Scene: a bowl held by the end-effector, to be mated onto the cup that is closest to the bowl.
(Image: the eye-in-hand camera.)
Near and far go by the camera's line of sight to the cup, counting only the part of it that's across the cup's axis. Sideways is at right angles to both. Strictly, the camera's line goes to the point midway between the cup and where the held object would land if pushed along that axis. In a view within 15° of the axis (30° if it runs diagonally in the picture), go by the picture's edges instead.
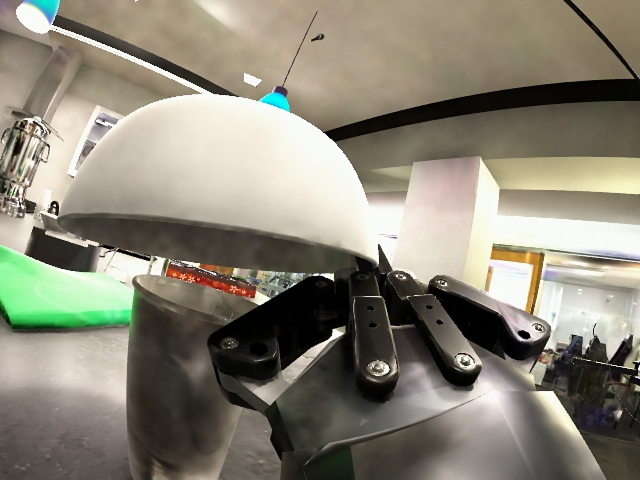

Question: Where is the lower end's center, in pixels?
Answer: (216,256)
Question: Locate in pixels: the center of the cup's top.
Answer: (205,296)
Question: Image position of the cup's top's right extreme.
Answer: (276,314)
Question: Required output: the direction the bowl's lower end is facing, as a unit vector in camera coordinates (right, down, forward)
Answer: [-0.08, 0.98, -0.18]
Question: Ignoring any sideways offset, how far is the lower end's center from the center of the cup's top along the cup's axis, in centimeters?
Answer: 2.55 cm
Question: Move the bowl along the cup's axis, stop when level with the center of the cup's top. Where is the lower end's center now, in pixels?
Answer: (204,301)
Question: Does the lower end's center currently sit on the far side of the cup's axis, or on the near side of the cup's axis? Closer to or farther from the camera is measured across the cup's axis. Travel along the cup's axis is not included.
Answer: Near side
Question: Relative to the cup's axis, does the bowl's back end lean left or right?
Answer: Left
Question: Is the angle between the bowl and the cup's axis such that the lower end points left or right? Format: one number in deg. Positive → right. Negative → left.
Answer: 9
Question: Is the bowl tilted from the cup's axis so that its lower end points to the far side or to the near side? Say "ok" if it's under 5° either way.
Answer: Near side
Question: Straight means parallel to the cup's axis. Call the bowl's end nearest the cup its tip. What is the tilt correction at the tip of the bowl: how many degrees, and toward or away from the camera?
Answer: 7° away from the camera
